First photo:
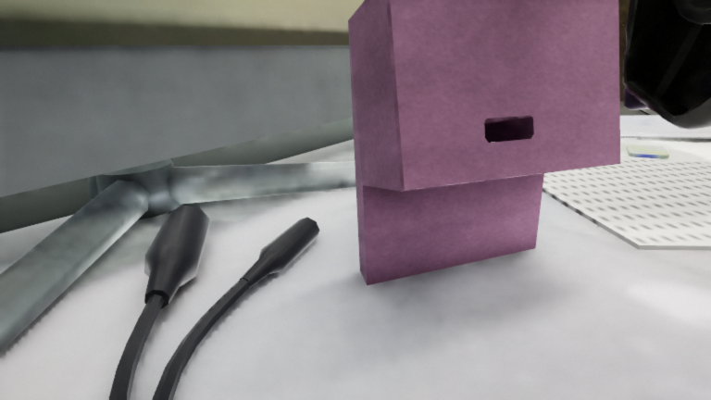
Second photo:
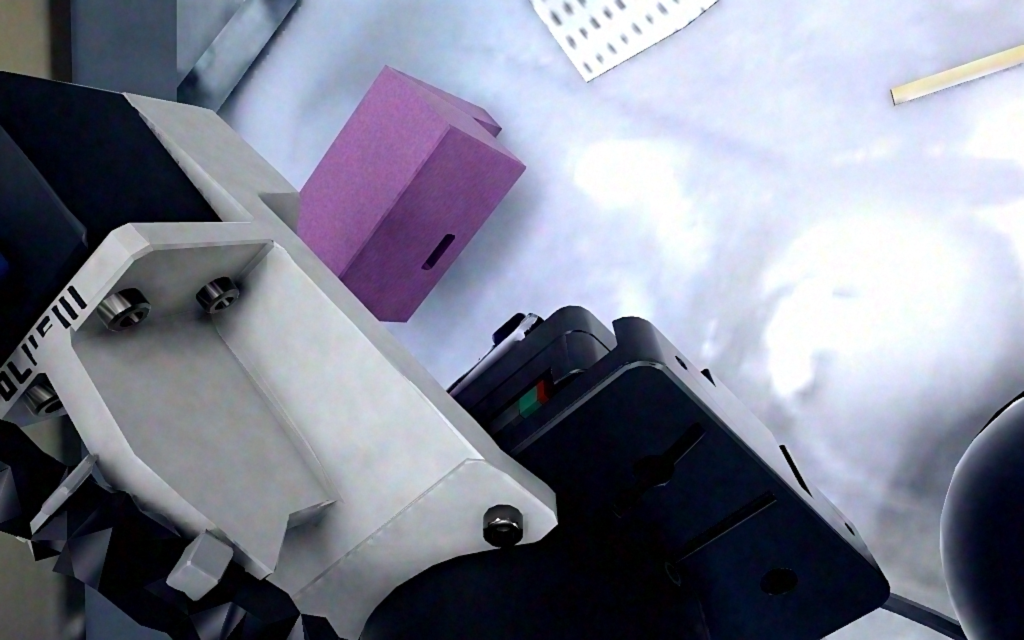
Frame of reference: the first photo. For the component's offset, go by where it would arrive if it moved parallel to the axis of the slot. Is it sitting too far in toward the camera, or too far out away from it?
Too far out away from it
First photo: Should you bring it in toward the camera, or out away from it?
In toward the camera
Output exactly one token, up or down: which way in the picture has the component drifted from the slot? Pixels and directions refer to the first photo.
up
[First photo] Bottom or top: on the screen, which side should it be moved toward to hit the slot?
bottom
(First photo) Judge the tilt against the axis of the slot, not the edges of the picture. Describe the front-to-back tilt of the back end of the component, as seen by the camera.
Leaning toward the camera
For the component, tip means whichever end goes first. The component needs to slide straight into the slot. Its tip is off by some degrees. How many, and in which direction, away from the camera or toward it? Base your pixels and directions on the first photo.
9 degrees, away from the camera.
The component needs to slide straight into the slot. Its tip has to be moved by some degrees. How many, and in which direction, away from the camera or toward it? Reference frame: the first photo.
9 degrees, toward the camera.
